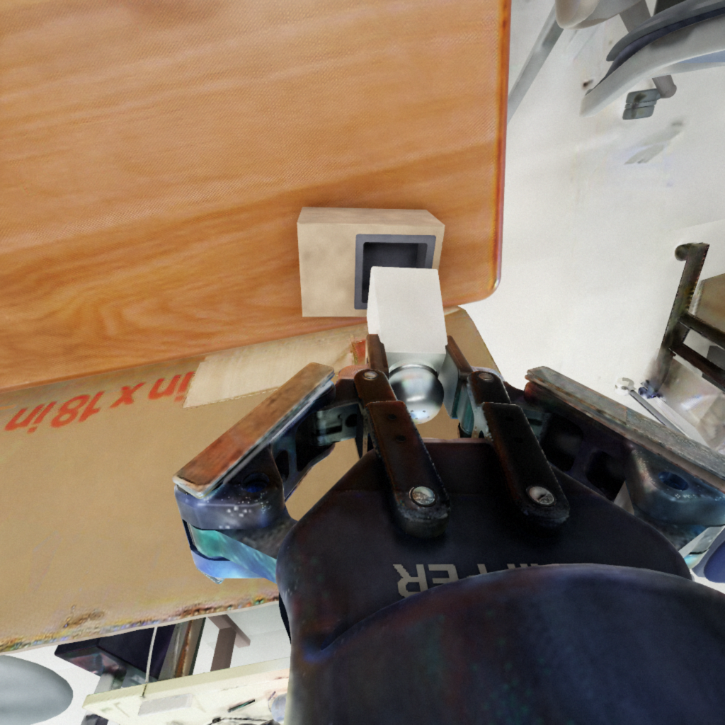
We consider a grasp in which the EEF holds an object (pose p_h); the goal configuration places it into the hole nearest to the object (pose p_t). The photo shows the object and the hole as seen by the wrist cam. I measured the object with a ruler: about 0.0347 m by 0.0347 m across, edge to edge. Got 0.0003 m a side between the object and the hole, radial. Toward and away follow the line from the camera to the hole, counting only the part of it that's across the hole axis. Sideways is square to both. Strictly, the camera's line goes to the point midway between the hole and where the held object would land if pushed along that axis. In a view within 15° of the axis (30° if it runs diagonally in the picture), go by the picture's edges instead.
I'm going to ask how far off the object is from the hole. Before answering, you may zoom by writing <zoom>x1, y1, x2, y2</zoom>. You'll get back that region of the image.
<zoom>280, 190, 550, 460</zoom>
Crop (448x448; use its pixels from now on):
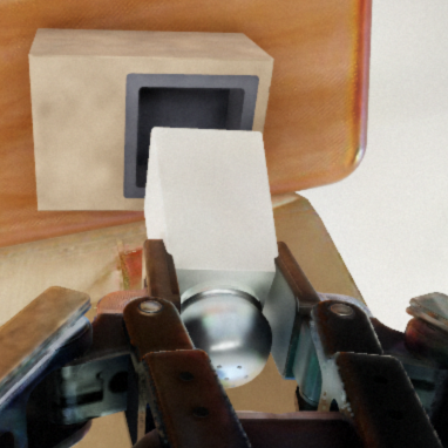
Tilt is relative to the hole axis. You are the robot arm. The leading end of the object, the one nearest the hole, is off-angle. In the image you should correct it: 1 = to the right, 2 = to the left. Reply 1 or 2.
2
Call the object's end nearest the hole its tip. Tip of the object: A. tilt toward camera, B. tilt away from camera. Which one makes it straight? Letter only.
B
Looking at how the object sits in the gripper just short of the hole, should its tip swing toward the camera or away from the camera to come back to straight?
Its tip should swing 14° away from the camera.
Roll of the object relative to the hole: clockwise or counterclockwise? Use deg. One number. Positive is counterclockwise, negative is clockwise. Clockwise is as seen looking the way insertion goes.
-1
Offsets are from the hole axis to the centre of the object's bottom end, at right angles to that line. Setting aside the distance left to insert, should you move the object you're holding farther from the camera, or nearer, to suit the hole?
Nearer
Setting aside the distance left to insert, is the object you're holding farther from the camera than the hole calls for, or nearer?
Farther
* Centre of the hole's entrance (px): [188, 139]
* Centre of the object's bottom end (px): [199, 172]
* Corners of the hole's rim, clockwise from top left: [138, 86], [245, 88], [232, 187], [135, 187]
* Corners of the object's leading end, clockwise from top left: [151, 125], [262, 130], [241, 212], [143, 209]
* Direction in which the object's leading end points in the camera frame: [-0.02, -0.76, 0.65]
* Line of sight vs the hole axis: 21°
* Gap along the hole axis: 13.3 mm
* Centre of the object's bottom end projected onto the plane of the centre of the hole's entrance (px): [193, 158]
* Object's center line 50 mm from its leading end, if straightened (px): [230, 244]
